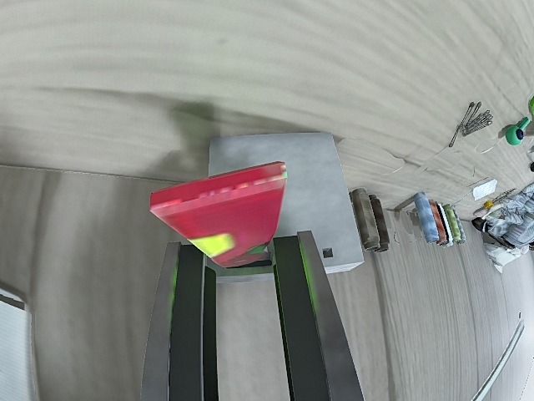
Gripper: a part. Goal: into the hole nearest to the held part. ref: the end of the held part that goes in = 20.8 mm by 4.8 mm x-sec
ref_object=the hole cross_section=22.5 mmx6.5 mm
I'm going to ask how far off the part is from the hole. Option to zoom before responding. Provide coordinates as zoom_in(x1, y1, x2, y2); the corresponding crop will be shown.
zoom_in(160, 180, 290, 310)
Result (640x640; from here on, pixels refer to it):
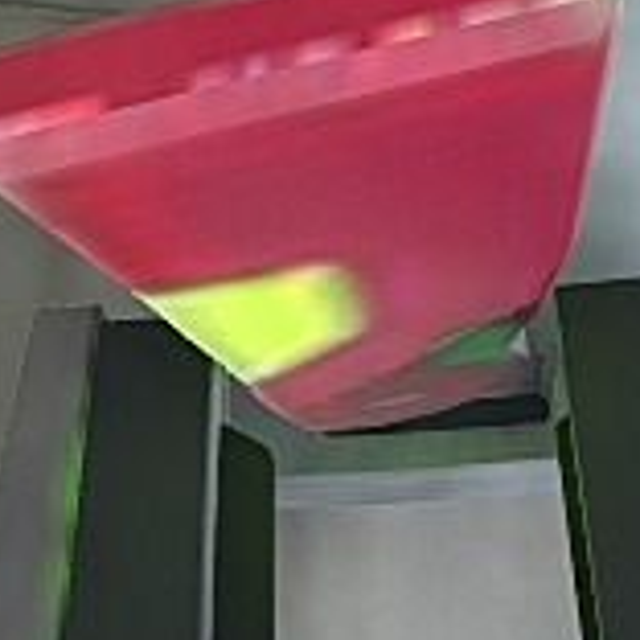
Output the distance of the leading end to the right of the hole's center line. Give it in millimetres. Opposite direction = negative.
-2.1
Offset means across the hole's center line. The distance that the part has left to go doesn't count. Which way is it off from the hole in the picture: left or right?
Left
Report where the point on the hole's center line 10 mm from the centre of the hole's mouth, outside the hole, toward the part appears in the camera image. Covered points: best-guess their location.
(431, 370)
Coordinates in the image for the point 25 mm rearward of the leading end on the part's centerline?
(387, 334)
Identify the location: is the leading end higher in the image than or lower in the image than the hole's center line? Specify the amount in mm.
0.5 mm lower
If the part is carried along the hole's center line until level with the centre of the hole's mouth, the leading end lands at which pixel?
(414, 401)
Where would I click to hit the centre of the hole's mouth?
(437, 396)
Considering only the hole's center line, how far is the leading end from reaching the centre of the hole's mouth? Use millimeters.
Hard to tell from nearly end-on: probably 0 to 5 mm. A side view would settle it.
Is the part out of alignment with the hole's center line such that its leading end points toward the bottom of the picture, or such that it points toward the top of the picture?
Up
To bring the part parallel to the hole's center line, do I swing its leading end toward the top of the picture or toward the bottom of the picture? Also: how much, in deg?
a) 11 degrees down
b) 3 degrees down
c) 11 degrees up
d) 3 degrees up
b
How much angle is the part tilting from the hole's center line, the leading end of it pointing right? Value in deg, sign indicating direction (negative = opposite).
0
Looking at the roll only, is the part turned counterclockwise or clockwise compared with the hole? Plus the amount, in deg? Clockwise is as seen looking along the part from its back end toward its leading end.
11 degrees counterclockwise
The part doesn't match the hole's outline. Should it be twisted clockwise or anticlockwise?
clockwise
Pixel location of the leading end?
(412, 393)
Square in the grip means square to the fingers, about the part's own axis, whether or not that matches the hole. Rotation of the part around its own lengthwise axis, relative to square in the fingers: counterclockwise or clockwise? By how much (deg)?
10 degrees counterclockwise
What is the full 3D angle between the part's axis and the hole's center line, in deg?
3
